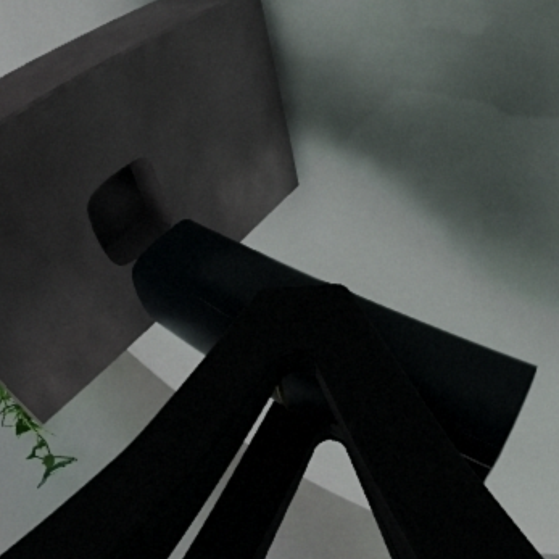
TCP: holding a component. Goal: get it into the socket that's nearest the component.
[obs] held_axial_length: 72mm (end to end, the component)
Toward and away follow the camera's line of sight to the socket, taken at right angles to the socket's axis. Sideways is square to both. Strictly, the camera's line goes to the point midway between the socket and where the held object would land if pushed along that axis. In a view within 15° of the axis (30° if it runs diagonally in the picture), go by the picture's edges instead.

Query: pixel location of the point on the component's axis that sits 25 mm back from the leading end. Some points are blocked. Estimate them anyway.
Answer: (261, 325)

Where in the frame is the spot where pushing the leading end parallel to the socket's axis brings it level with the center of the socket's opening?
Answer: (135, 253)

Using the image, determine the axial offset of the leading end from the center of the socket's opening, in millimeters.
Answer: 13.1

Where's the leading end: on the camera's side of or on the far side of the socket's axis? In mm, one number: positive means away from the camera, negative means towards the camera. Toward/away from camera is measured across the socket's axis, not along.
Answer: 6.5

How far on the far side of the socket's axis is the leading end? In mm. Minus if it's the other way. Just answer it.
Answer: 6.5

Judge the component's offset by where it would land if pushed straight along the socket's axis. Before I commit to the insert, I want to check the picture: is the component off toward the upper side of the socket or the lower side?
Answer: It's off toward the lower side in the picture.

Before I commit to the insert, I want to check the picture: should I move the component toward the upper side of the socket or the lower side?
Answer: Move it toward the upper side in the picture.

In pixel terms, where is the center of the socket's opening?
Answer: (131, 214)

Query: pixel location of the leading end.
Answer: (172, 274)
